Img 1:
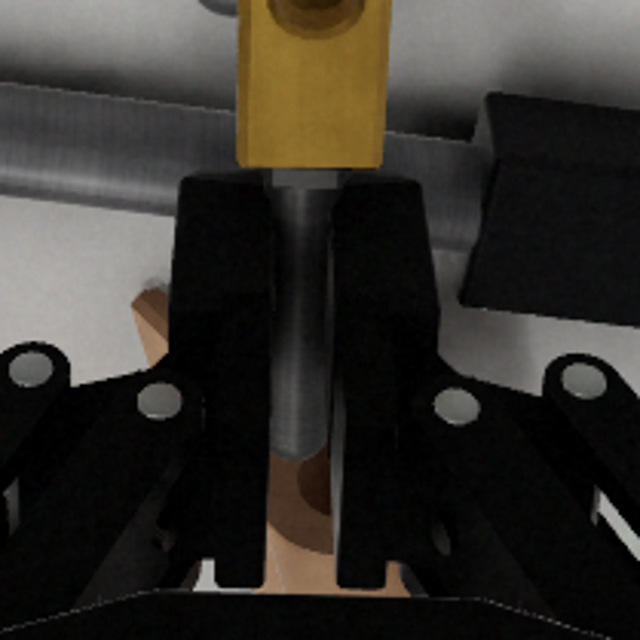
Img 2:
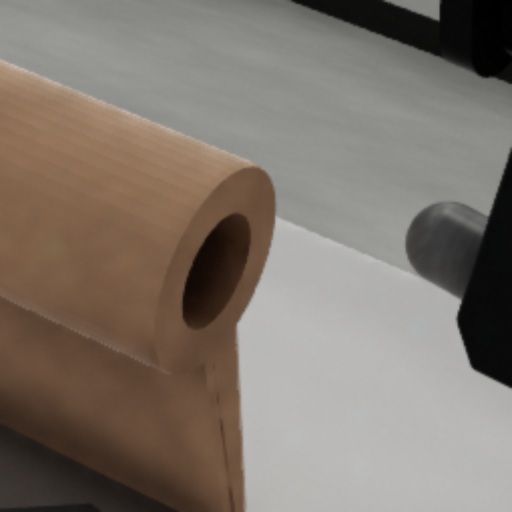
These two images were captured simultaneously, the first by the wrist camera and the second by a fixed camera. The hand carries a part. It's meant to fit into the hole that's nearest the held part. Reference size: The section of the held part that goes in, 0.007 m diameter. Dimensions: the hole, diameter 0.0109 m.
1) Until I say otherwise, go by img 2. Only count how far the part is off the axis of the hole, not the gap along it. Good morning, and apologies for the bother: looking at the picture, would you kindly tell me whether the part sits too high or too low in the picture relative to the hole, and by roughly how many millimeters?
Too high, by 10.2 mm
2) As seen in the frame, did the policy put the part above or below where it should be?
Above
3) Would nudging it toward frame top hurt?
Yes
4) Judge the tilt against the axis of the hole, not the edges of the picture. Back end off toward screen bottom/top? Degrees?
Toward screen bottom, 6°
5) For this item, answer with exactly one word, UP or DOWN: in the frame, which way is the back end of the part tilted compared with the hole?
DOWN
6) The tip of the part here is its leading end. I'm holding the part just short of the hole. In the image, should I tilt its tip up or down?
Down
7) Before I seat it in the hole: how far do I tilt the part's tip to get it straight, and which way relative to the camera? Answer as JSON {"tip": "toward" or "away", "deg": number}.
{"tip": "toward", "deg": 12}
